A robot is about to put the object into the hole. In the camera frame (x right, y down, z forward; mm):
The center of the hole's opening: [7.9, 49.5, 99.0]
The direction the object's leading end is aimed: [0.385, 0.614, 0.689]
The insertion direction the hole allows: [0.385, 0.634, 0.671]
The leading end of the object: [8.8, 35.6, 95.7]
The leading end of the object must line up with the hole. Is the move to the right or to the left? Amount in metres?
left, 0.0054 m
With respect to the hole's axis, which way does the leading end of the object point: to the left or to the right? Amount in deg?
0.0°
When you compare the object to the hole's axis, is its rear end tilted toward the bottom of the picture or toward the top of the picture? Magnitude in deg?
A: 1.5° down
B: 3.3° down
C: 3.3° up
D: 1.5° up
A
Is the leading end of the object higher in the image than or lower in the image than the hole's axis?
higher
